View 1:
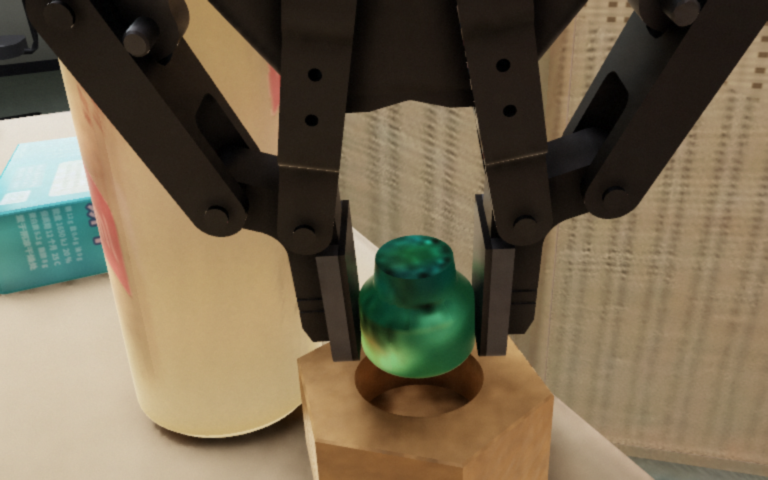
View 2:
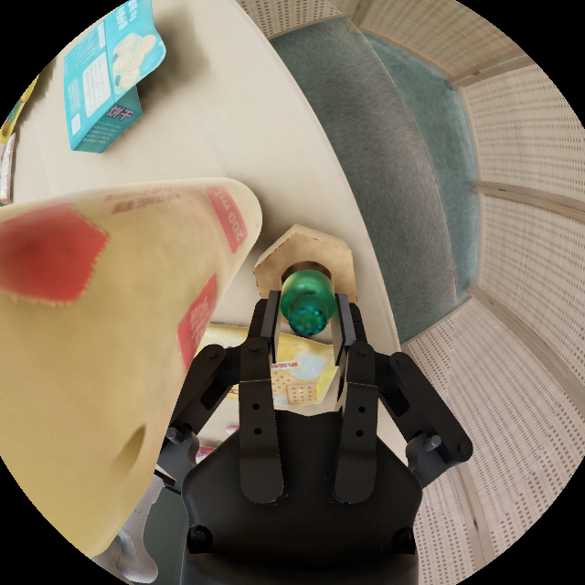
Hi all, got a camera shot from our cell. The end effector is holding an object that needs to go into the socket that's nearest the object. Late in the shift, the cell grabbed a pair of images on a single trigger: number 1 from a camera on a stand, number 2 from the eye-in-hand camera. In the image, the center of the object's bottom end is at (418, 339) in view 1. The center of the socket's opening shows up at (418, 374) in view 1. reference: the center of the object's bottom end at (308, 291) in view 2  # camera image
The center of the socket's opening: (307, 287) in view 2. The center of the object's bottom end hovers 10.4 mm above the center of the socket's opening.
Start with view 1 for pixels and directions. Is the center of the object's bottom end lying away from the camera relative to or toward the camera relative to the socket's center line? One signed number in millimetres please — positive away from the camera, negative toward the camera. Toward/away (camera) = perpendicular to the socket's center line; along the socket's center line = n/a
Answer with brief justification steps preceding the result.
View 1: leading end at (418, 339), socket at (418, 374)
View 2: leading end at (308, 291), socket at (307, 287)
Let g be the gap along the axis, d the offset away from view 1's camera, and s the offset to the right in view 1
s ≈ 0.1 mm
In view 1 it looks 9.6 mm out along the axis: 0.81 g + 0.59 d = 9.6
In view 2 it looks 2.7 mm out along the axis: 0.42 g - 0.9 d + 0.13 s = 2.7
Solving: g = 10.5 mm, d = 1.9 mm
Answer: 1.9
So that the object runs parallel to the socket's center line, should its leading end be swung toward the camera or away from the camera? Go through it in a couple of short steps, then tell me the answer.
If it were straight, the object would be seen about 57° from end-on
It's seen about 49° from end-on
Its rear end leans 57 - 49 = 8° toward the camera, so its leading end points away from the camera
Answer: toward
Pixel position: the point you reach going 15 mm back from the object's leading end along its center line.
(415, 296)
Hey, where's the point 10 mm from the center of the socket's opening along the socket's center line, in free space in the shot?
(418, 344)
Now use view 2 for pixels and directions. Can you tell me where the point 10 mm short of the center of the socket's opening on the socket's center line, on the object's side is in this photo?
(307, 293)
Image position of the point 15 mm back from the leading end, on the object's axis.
(307, 306)
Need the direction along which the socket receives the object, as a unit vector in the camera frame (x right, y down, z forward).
[0.03, -0.44, 0.90]
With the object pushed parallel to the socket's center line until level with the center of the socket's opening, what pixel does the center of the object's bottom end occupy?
(307, 284)
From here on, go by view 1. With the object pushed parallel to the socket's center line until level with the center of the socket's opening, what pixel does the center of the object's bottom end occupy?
(419, 370)
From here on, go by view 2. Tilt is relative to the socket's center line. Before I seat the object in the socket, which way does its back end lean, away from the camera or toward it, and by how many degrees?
Away from the camera, by 8 degrees.
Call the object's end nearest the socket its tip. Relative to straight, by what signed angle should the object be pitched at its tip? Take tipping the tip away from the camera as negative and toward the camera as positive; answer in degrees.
-8°
